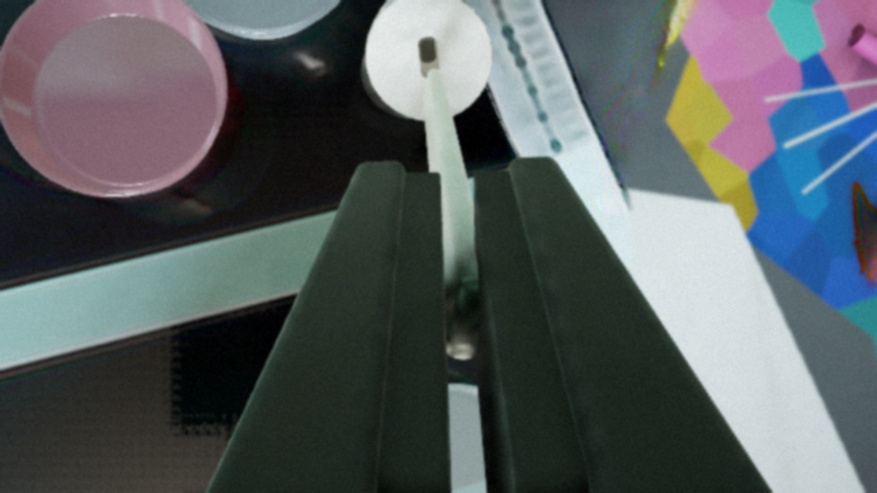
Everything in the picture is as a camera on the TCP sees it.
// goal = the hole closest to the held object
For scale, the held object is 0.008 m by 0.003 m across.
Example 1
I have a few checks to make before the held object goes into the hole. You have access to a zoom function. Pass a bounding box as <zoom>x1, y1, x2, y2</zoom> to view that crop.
<zoom>340, 0, 480, 140</zoom>
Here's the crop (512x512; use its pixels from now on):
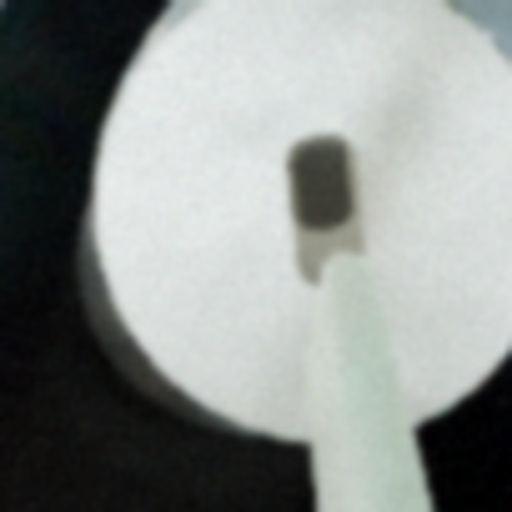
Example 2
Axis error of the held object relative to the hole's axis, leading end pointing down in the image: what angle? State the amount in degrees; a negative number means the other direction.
-1
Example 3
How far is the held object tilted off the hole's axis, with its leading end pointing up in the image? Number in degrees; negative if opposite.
1
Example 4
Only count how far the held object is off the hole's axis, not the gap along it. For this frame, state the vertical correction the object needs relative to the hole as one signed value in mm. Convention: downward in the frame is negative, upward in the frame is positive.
+3.4 mm
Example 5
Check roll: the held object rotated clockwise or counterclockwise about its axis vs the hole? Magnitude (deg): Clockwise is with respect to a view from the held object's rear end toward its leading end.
clockwise, 16°
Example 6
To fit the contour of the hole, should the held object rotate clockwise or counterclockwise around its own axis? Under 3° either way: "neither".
counterclockwise
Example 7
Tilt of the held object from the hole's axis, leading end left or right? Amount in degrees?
0°
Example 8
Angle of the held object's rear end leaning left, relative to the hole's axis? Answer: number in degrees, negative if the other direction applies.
0
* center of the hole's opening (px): (326, 211)
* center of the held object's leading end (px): (340, 325)
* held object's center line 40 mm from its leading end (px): (365, 486)
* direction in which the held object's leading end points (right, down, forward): [-0.03, -0.35, 0.93]
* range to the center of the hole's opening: 19.6 cm
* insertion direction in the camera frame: [-0.03, -0.33, 0.94]
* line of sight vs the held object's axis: 10°
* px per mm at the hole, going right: 15.9
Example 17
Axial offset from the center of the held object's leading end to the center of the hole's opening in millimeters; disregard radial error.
Can't tell exactly from nearly end-on: roughly 21 to 42 mm. A side view would help.
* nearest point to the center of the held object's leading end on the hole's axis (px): (336, 263)
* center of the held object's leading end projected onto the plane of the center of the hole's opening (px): (329, 265)
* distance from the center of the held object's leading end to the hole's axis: 3.4 mm
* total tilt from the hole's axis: 1°
